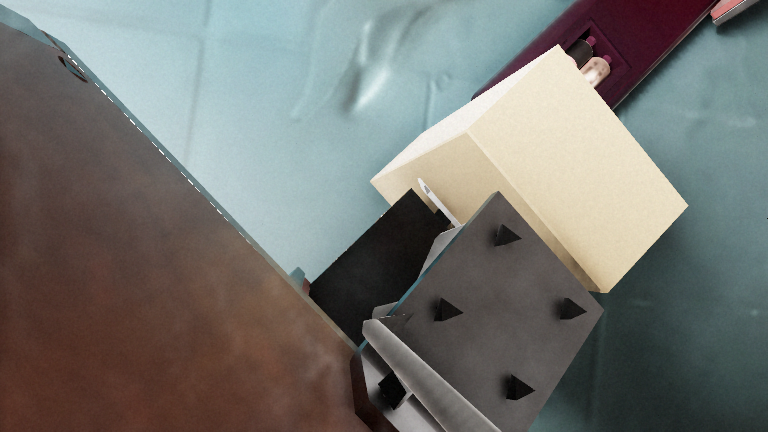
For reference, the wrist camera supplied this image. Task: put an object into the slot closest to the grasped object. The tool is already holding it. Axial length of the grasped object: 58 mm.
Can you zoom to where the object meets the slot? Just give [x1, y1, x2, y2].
[310, 90, 560, 340]
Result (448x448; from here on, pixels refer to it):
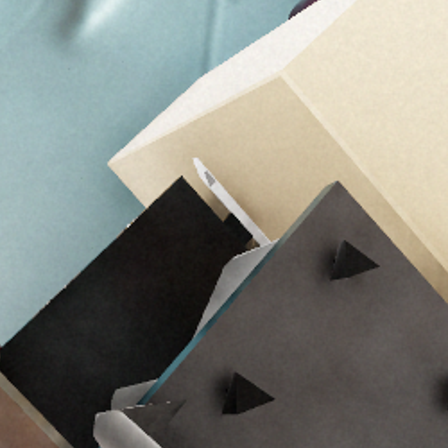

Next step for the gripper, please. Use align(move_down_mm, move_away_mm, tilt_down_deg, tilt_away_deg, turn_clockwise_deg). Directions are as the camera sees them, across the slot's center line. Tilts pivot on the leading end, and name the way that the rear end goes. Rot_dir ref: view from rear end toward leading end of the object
align(3.3, 1.6, -1, 4, 0)
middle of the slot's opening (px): [257, 234]
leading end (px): [241, 224]
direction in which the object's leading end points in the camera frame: [0.70, -0.67, 0.25]
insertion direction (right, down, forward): [0.72, -0.67, 0.19]
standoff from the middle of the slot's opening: 1.3 mm
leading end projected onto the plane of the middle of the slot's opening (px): [246, 220]
